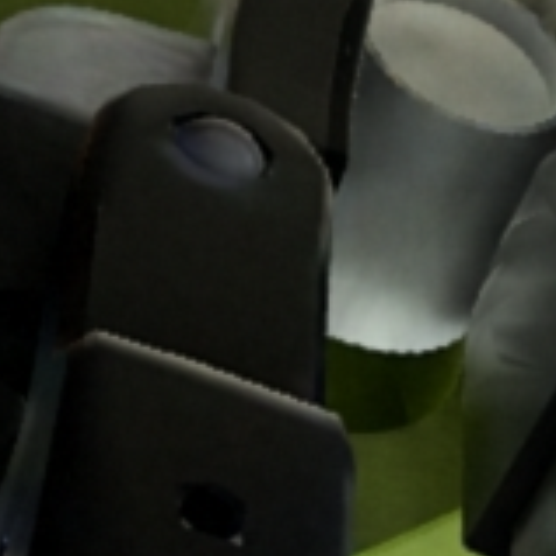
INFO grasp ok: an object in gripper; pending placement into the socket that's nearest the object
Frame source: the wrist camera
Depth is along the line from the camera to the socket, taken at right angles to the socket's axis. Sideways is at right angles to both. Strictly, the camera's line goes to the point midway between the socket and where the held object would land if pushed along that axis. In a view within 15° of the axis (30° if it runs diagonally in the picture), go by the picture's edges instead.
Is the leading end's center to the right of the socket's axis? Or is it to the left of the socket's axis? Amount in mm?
left, 0.3 mm
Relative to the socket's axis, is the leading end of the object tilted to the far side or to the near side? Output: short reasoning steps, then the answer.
Leading end at (353, 252)
10 mm back along its center line: (413, 141)
If it were straight, that would be at (409, 154)
The difference has a component of 13.4 px to the far side
At about 11.22 px/mm, that's 13.4 / 11.22 = 1.2 mm
Its tail end leans asin(1.2 / 10) = 7° that way, so its leading end points to the near side
Answer: near side
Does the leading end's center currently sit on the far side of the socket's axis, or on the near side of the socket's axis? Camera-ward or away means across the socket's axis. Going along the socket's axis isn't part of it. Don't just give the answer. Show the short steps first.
Leading end at (353, 252), socket at (325, 309)
Gap along the axis ≈ 8.9 mm
Pushed straight in, it lands at (307, 332)
Its miss has a component of 29.1 px to the near side
Scale that way ≈ 11.13 px/mm
Offset = 29.1 / 11.13 = 2.6 mm
Answer: near side
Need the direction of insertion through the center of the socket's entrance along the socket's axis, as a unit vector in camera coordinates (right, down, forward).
[-0.34, 0.62, 0.71]
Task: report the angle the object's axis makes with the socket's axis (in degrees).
7°
